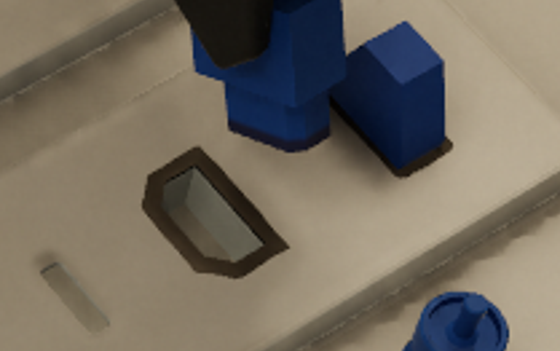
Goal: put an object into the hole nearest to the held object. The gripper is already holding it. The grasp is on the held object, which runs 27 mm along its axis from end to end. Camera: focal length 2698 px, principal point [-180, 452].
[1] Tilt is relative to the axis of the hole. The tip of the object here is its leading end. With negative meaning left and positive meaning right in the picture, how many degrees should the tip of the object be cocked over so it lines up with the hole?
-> -19°
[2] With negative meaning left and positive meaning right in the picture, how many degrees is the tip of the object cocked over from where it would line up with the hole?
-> 19°
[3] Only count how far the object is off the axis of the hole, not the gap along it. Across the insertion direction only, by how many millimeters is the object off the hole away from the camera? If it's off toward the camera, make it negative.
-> +10.8 mm
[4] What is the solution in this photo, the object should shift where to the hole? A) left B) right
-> A
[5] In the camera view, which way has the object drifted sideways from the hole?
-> To the right
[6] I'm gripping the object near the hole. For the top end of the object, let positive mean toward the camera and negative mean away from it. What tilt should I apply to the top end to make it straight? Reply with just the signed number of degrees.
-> 21
